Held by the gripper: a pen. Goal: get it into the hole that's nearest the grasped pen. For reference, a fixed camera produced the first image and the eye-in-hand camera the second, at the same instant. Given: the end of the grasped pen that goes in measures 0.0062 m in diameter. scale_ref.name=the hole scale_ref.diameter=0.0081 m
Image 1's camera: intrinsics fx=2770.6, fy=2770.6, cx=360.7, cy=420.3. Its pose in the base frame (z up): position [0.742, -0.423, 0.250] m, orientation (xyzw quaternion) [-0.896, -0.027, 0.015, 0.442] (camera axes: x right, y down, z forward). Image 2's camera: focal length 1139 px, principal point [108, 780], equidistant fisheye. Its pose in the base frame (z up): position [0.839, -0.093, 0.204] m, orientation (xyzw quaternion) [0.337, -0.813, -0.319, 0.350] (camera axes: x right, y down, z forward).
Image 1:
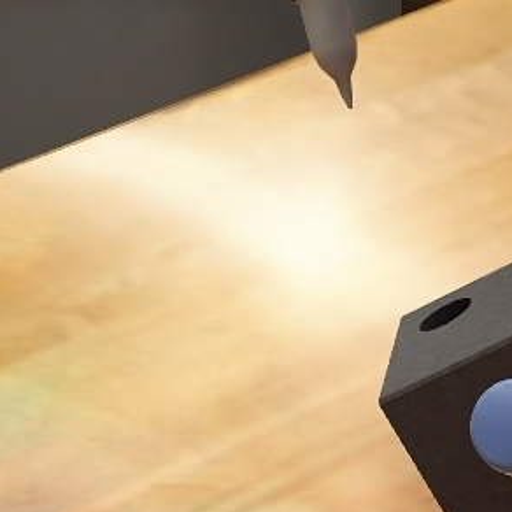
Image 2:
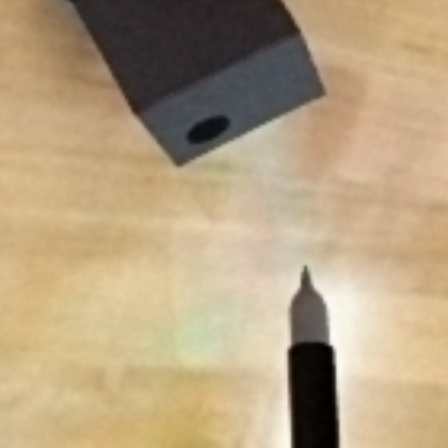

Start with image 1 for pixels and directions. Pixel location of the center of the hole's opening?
[445, 314]
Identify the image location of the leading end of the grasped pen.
[350, 108]
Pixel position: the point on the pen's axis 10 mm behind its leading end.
[330, 33]
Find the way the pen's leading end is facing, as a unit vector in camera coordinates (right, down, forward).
[0.26, 0.97, 0.02]
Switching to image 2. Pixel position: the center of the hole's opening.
[208, 129]
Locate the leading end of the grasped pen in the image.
[305, 266]
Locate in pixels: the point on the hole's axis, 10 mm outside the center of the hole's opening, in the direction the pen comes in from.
[233, 175]
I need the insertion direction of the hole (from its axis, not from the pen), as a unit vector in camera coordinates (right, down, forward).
[-0.39, -0.92, 0.00]
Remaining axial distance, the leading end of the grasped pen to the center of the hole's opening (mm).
32 mm
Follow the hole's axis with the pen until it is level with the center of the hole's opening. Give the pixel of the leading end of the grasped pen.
[221, 111]
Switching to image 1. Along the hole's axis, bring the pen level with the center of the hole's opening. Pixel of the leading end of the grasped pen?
[469, 312]
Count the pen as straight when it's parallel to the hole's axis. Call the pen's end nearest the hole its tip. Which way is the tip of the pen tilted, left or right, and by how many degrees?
Left, 15 degrees
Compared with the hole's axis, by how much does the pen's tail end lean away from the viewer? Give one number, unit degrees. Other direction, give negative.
17
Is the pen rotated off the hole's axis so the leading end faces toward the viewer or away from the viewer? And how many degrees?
Toward, 17°
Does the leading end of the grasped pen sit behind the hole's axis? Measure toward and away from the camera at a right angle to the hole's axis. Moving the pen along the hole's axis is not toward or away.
No
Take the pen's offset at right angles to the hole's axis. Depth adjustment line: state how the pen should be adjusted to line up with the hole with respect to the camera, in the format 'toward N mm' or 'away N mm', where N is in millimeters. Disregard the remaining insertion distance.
away 5 mm
